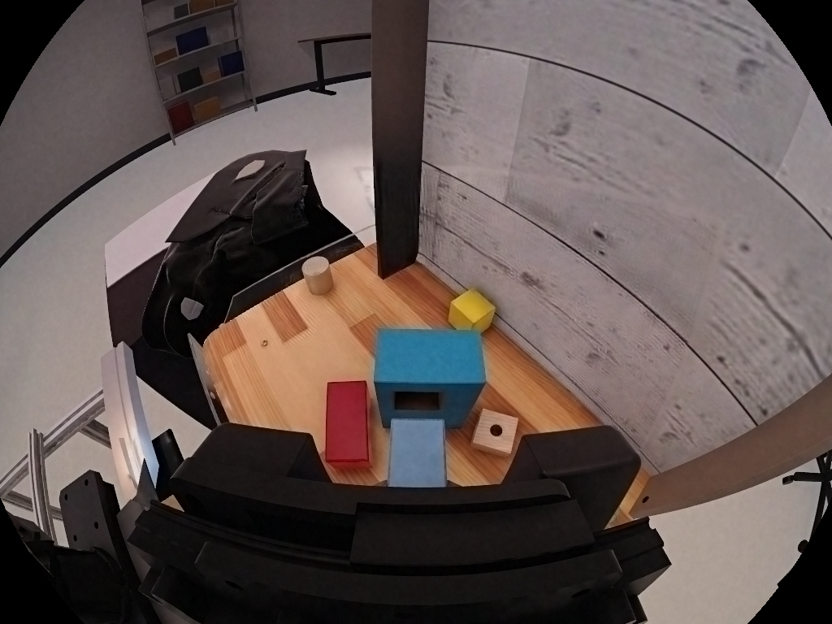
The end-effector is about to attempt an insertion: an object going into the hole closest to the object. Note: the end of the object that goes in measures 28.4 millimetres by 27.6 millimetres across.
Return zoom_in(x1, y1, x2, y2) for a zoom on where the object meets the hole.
zoom_in(320, 350, 490, 520)
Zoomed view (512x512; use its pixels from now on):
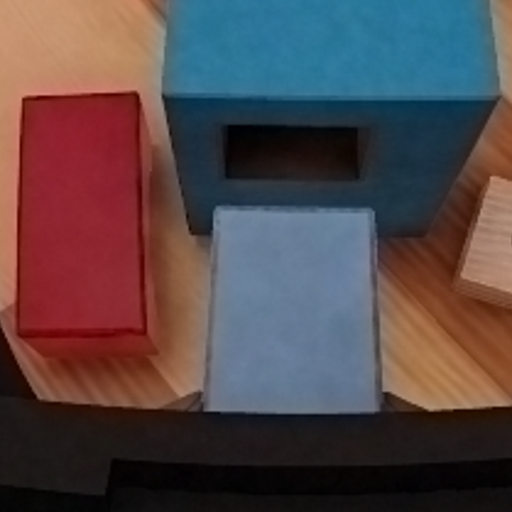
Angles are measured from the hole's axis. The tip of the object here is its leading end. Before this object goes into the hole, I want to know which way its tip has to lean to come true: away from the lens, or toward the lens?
Toward the lens
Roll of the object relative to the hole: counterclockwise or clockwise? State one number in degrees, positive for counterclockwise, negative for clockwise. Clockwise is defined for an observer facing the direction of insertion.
+1
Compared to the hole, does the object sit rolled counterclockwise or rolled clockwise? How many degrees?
counterclockwise, 1 degree
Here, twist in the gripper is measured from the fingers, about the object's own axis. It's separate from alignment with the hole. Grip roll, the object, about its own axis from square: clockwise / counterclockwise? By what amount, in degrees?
clockwise, 1 degree
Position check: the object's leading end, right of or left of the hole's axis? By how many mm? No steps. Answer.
0 mm
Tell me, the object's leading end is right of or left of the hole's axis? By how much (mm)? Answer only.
0 mm
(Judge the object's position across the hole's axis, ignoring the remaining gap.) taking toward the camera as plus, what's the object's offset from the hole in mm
+7 mm
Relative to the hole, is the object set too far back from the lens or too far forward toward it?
Too far forward toward the lens, 7 mm.
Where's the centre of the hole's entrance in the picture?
(294, 154)
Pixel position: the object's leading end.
(293, 242)
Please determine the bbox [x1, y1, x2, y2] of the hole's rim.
[220, 124, 373, 180]
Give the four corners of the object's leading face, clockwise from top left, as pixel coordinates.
(214, 201), (375, 203), (362, 276), (220, 274)
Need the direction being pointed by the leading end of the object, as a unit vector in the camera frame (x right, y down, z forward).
[0.01, -0.63, 0.77]
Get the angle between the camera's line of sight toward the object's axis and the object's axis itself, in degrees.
61 degrees
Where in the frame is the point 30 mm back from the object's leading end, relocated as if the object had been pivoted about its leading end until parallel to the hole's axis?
(292, 401)
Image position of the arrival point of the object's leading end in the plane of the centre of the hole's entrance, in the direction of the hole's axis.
(293, 142)
